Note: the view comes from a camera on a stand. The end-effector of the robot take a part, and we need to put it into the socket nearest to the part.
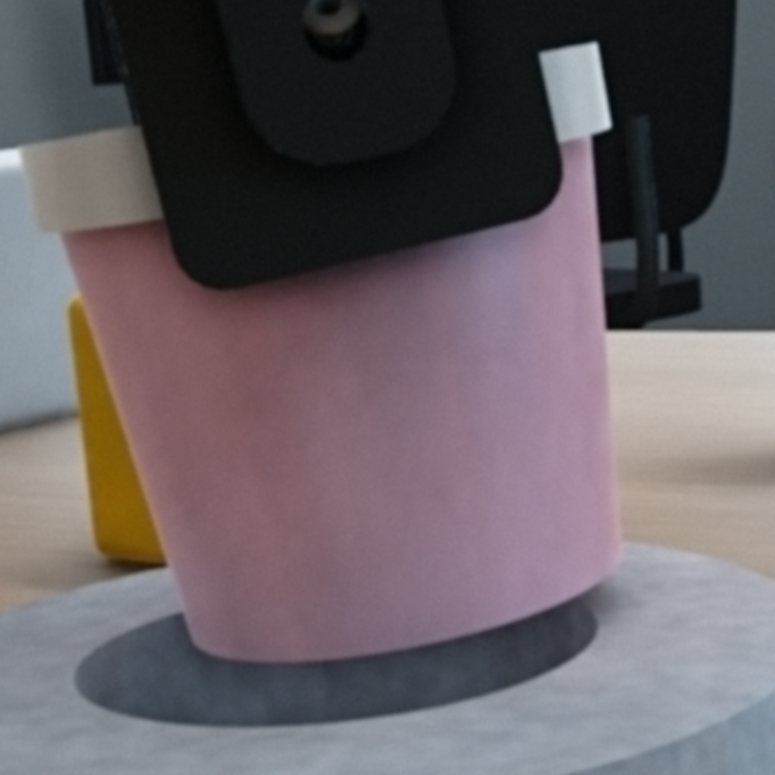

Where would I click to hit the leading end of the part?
[408, 588]
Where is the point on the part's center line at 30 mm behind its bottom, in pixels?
[350, 297]
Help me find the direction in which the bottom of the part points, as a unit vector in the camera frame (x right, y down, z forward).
[0.17, 0.97, 0.19]
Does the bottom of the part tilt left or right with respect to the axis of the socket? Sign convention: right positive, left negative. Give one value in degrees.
6
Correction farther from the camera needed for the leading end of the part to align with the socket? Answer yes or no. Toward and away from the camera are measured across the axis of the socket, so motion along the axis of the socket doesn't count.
No
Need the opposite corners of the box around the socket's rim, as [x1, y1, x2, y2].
[73, 578, 598, 727]
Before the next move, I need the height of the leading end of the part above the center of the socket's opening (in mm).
2.3 mm
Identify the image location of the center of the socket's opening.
[338, 644]
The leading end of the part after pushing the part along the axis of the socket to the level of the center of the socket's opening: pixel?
[410, 610]
